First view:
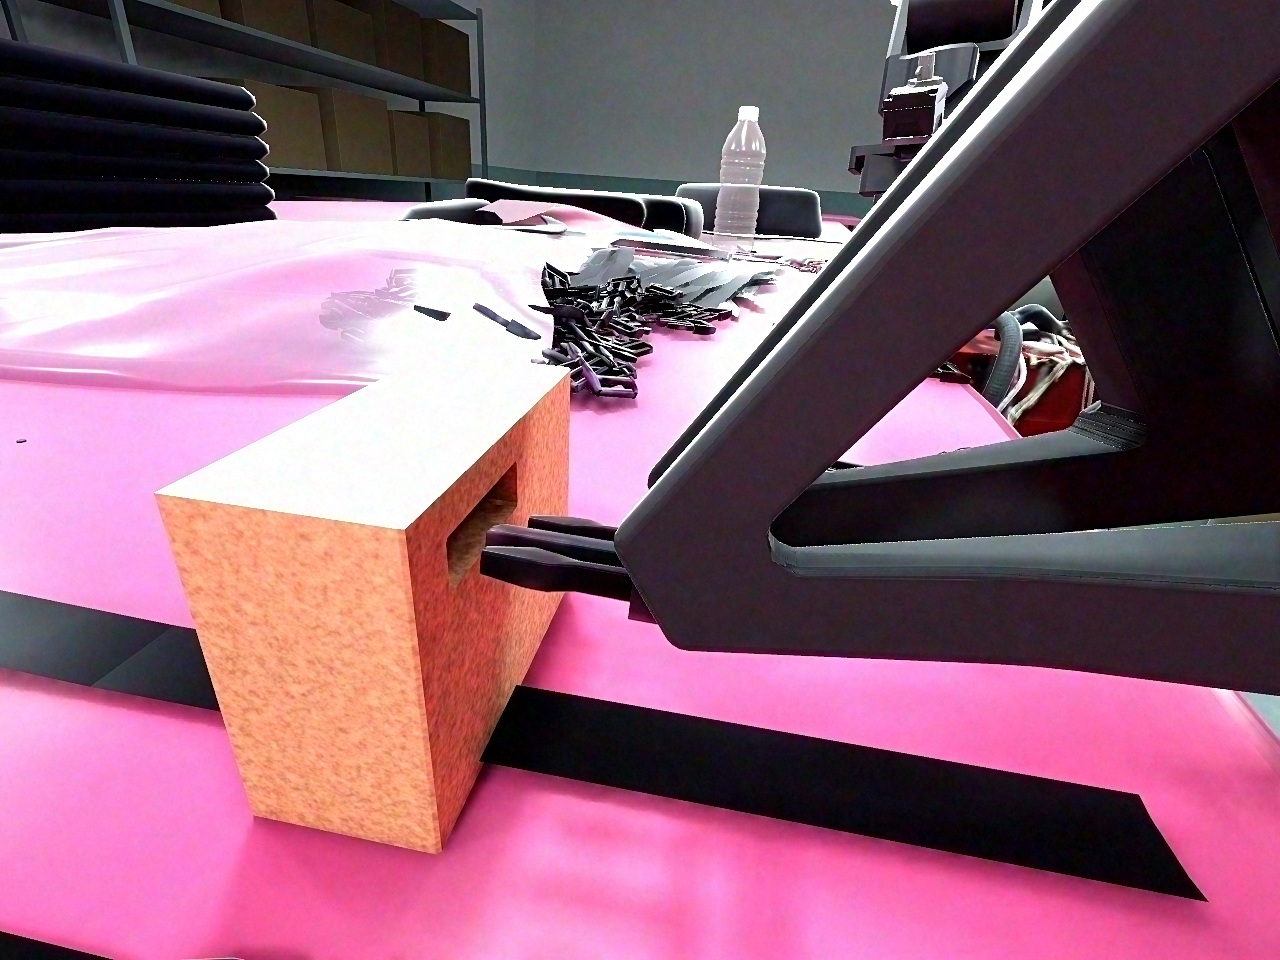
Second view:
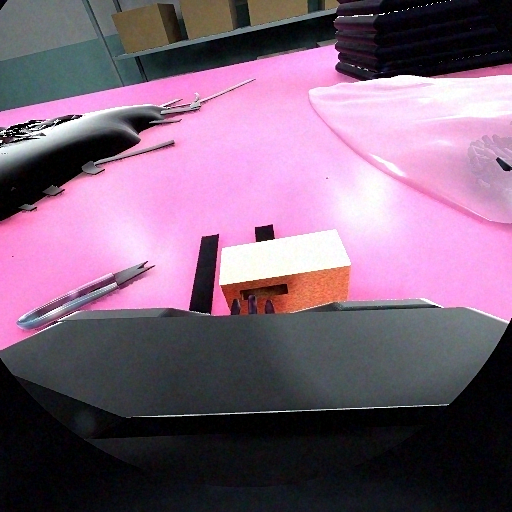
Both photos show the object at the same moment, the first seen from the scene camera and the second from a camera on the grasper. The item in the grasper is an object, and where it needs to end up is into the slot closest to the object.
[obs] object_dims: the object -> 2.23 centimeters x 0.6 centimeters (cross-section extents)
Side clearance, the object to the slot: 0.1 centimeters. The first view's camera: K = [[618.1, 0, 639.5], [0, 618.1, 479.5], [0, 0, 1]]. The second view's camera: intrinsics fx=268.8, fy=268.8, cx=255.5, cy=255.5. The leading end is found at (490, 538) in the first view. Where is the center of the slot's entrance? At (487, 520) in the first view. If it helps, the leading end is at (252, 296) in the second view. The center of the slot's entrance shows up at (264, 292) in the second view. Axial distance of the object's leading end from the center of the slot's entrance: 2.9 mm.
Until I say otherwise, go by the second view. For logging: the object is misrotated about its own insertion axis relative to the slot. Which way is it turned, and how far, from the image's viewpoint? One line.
clockwise 15 degrees

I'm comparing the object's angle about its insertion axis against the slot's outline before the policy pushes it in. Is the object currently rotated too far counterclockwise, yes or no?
No.

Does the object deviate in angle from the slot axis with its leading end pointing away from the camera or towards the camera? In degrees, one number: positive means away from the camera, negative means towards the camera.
-1

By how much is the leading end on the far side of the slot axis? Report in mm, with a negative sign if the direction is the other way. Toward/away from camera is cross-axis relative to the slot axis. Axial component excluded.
-0.3

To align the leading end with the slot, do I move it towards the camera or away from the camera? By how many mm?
away, 0.3 mm

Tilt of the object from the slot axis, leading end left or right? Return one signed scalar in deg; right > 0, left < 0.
0

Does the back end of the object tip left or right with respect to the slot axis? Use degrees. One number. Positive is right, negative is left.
0

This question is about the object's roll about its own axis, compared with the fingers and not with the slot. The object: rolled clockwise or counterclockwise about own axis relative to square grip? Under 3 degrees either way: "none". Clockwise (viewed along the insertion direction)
clockwise
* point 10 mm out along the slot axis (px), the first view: (556, 530)
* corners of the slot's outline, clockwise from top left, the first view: (516, 459), (517, 505), (450, 594), (445, 539)
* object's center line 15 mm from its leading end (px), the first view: (603, 557)
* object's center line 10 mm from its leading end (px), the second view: (252, 313)
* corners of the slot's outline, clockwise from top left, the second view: (239, 290), (286, 283), (288, 293), (242, 300)
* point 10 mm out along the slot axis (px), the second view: (265, 307)
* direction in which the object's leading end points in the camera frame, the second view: [-0.04, -0.68, 0.74]
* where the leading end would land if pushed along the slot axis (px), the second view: (252, 292)
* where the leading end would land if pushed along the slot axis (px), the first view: (468, 534)
